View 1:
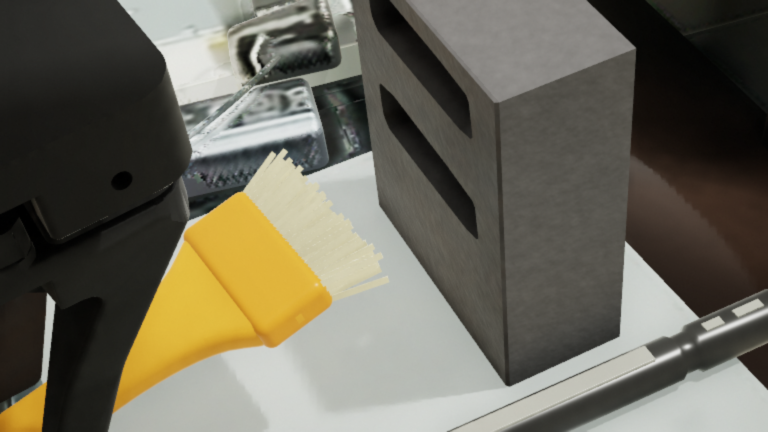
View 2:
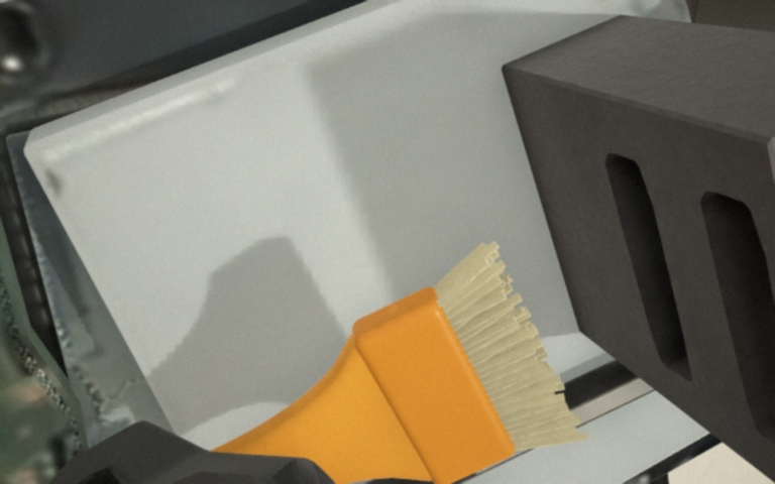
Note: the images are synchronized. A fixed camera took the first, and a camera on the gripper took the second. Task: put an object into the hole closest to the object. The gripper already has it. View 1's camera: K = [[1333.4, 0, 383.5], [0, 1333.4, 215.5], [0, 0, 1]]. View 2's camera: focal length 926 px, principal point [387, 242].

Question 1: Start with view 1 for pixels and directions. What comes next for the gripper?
Tilt the object's tail end 14.2° toward the top of the picture and 4.8° toward the viewer, pivoting on its leading end. Move the object 2 mm toward the top of the picture and 2 mm away from the viewer. Then guide it straight in.
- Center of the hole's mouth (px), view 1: [426, 158]
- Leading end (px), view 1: [337, 207]
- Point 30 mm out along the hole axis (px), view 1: [282, 216]
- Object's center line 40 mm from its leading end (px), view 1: [159, 337]
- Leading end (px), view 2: [543, 339]
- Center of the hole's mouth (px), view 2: [650, 270]
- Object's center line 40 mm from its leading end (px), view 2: [315, 444]
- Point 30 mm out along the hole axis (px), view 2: [482, 351]
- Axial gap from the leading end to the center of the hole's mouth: 20 mm
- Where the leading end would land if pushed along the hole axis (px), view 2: [653, 285]
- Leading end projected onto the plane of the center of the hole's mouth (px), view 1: [433, 168]
